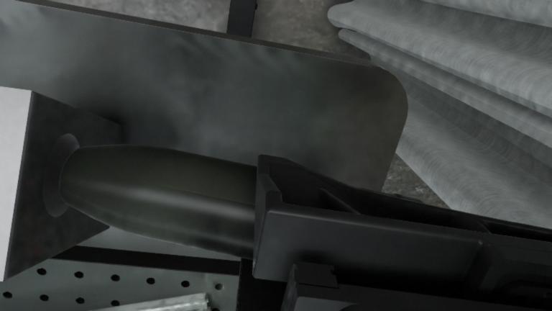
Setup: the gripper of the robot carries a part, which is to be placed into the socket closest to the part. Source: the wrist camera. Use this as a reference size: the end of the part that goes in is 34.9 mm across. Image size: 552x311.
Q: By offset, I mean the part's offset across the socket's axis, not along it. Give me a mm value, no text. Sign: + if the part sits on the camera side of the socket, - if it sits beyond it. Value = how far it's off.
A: 4.3
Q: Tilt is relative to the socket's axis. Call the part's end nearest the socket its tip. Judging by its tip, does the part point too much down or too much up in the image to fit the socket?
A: up
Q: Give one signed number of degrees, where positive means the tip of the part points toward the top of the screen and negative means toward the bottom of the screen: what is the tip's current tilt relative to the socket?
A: 5.3
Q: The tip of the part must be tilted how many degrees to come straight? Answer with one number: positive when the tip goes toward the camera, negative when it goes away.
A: +5.4°
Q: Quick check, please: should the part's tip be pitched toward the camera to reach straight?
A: Yes
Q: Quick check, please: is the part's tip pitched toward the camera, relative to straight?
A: No
